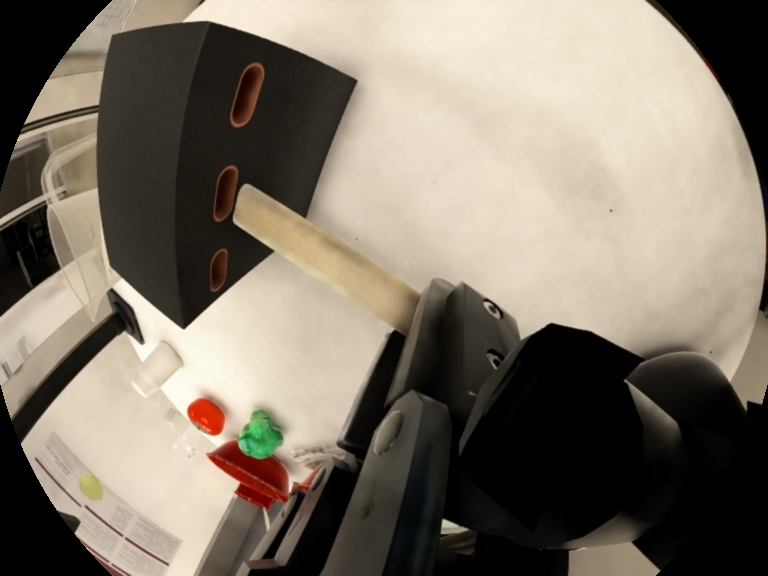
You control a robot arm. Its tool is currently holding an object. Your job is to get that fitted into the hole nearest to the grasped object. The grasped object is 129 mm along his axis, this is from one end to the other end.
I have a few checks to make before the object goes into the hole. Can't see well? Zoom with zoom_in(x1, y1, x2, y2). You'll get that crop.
zoom_in(190, 90, 420, 320)
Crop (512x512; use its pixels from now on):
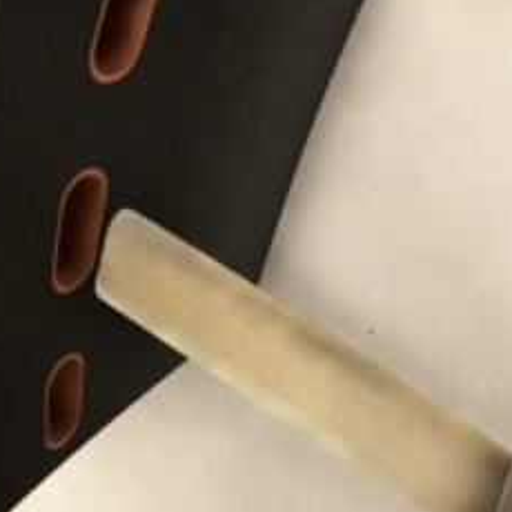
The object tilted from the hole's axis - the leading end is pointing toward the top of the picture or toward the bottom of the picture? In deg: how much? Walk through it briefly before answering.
Leading end at (110, 251)
50 mm back along its center line: (442, 468)
If it were straight, that would be at (464, 429)
The difference has a component of 45.3 px toward the bottom of the picture
At about 8.76 px/mm, that's 45.3 / 8.76 = 5.2 mm
Its back end leans asin(5.2 / 50) = 6° that way, so its leading end points toward the top of the picture
Final answer: Up, 6°
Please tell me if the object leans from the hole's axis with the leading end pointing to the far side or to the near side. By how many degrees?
0°
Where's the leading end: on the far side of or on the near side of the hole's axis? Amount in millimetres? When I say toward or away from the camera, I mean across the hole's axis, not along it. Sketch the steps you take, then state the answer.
Leading end at (110, 251), hole at (79, 232)
Gap along the axis ≈ 3.3 mm
Pushed straight in, it lands at (91, 242)
Its miss has a component of 15.6 px to the far side
Scale that way ≈ 4.26 px/mm
Offset = 15.6 / 4.26 = 3.7 mm
Final answer: Far side, 3.7 mm
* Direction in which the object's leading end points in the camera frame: [-0.84, -0.54, -0.05]
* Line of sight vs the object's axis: 58°
